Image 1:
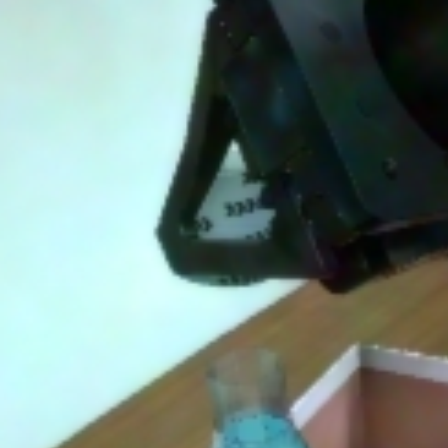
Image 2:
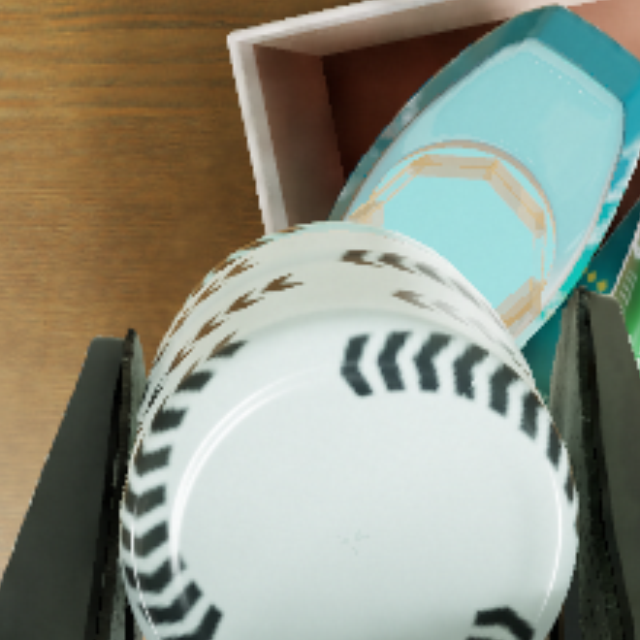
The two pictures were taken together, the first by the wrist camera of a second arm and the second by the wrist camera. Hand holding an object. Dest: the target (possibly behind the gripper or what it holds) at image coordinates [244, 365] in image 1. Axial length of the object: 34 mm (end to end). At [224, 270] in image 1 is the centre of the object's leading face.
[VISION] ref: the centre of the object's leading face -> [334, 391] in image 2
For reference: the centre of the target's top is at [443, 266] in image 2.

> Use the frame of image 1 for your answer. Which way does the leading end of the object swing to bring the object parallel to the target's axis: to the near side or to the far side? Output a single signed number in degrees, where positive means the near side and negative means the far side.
-5

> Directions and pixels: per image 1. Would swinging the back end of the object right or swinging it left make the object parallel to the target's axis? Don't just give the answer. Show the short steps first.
Leading end at [224, 270]
30 mm back along its center line: [229, 172]
If it were straight, that would be at [210, 176]
The difference has a component of 20.0 px right
At about 3.52 px/mm, that's 20.0 / 3.52 = 5.7 mm
Its back end leans asin(5.7 / 30) = 11° that way, so its leading end points left
Final answer: left

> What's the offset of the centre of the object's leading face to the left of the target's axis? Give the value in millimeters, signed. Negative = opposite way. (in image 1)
1.4

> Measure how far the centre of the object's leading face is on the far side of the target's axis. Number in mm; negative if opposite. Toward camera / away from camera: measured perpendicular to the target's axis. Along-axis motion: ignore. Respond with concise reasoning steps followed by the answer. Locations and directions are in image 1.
Leading end at [224, 270], target at [244, 365]
Gap along the axis ≈ 39.0 mm
Pushed straight on, it lands at [242, 380]
Its miss has a component of 14.7 px to the near side
Scale that way ≈ 1.55 px/mm
Offset = 14.7 / 1.55 = 9.5 mm
Final answer: -9.5
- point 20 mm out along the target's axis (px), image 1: [235, 311]
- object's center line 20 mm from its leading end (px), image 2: [344, 468]
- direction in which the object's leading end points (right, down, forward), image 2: [-0.10, -0.12, 0.99]
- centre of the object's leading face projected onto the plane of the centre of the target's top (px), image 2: [386, 315]

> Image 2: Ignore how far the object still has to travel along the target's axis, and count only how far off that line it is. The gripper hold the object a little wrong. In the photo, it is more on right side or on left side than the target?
Left side

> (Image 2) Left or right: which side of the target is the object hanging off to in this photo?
left
